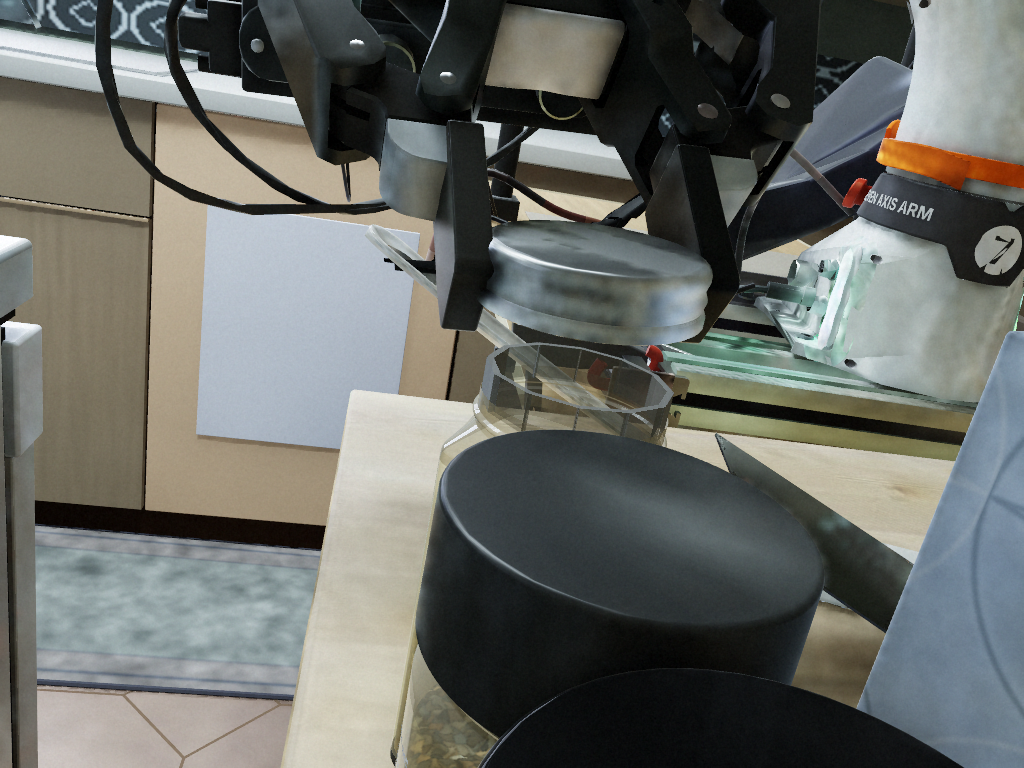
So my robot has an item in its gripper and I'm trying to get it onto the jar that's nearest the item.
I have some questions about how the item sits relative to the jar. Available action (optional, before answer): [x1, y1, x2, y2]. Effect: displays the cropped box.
[430, 230, 810, 610]
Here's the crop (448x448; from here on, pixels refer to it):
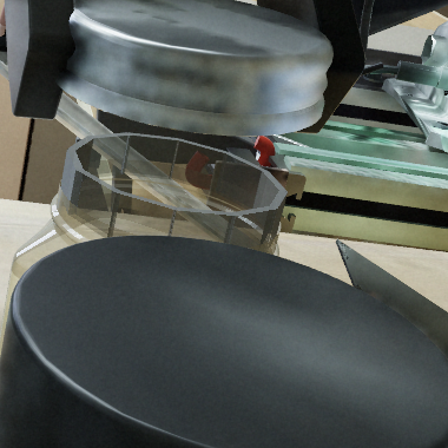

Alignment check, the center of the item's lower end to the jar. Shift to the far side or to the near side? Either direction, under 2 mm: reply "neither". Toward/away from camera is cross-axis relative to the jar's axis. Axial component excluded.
far side

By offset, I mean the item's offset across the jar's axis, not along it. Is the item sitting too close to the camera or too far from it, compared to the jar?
Too close

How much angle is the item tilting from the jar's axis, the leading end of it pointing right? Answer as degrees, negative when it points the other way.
2.4

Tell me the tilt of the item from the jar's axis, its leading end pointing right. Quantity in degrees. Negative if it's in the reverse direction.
2.4

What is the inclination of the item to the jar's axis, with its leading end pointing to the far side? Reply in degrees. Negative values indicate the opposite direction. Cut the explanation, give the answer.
2.8

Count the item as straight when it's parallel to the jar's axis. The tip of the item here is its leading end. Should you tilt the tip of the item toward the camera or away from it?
toward
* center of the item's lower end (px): (185, 88)
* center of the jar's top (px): (176, 170)
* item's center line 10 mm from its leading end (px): (195, 28)
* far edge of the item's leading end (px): (193, 54)
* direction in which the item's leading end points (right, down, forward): [-0.12, 0.92, 0.38]

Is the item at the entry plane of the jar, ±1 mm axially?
no
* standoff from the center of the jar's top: 15.4 mm
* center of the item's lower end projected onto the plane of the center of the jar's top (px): (167, 175)
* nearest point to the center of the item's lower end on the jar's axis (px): (194, 84)
